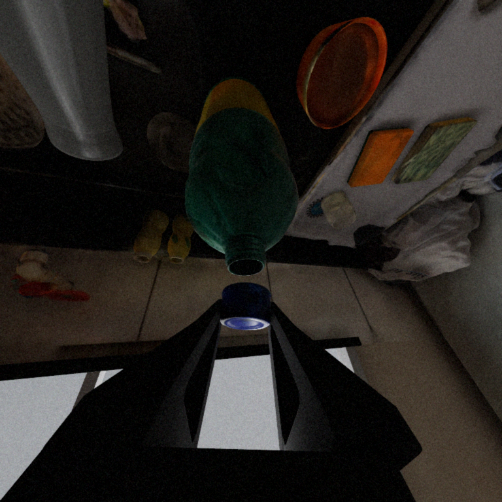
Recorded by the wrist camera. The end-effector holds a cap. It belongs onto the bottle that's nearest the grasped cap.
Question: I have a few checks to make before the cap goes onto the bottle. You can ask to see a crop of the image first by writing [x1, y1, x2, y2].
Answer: [190, 240, 290, 340]
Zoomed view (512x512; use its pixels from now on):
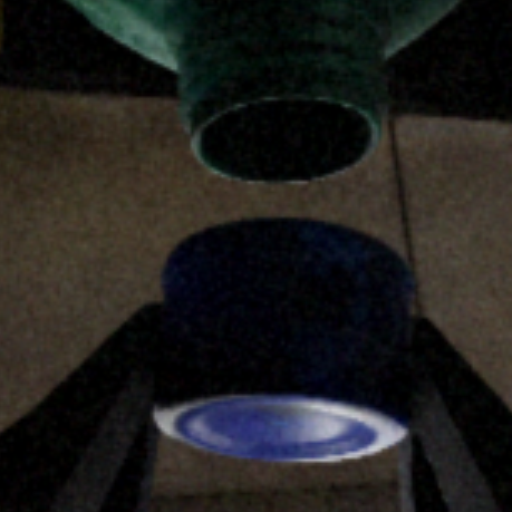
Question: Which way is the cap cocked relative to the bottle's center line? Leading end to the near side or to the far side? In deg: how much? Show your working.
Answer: If it were straight, the cap would be seen about 71° from end-on
It's seen about 66° from end-on
Its tail end leans 71 - 66 = 5° to the near side, so its leading end points to the far side
So: far side, 5°
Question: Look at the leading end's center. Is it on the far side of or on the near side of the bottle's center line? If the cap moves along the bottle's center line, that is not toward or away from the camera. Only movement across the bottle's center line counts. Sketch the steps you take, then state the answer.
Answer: Leading end at [288, 276], bottle at [286, 143]
Gap along the axis ≈ 16.1 mm
Pushed straight on, it lands at [282, 171]
Its miss has a component of 27.0 px to the far side
Scale that way ≈ 3.13 px/mm
Offset = 27.0 / 3.13 = 8.6 mm
So: far side
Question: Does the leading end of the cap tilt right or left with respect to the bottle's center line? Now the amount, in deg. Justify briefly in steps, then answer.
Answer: Leading end at [288, 276]
20 mm back along its center line: [280, 429]
If it were straight, that would be at [298, 432]
The difference has a component of 17.2 px left
At about 8.06 px/mm, that's 17.2 / 8.06 = 2.1 mm
Its tail end leans asin(2.1 / 20) = 6° that way, so its leading end points right
So: right, 6°
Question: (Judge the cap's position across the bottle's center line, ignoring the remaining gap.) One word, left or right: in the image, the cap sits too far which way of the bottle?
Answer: left
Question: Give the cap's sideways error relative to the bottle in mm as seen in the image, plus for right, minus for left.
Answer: -0.9 mm
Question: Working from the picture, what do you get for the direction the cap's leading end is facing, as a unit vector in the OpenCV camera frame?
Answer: [0.03, -0.77, 0.64]
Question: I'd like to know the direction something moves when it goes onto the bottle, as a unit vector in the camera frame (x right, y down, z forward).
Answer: [-0.07, -0.83, 0.56]
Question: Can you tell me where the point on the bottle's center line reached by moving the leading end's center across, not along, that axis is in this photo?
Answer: [294, 253]
